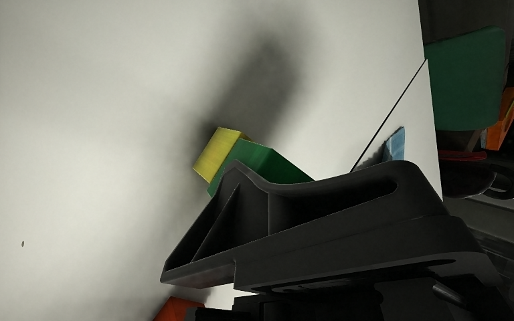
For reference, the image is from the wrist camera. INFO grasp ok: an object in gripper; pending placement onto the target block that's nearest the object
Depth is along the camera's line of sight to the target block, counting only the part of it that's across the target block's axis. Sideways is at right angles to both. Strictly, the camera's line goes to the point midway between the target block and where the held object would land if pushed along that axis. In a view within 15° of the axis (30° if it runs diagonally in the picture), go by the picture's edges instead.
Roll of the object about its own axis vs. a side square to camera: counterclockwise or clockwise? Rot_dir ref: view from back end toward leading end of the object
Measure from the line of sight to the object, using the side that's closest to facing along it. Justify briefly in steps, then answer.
Across its leading end, its midline runs from (230, 202) to (260, 152)
Square to the camera, that would run from (228, 201) to (262, 153)
So it's rolled about 4° counterclockwise
Final answer: Counterclockwise
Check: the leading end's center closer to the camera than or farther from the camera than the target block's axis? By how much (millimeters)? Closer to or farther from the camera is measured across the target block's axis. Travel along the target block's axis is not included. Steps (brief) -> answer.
Leading end at (245, 177), target block at (247, 170)
Gap along the axis ≈ 5.2 mm
Pushed straight on, it lands at (242, 175)
Its miss has a component of 1.3 px closer to the camera
Scale that way ≈ 0.93 px/mm
Offset = 1.3 / 0.93 = 1.4 mm
Final answer: Closer, 1.4 mm
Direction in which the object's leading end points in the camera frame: [-0.47, -0.22, 0.85]
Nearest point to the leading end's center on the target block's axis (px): (250, 172)
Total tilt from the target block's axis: 5°
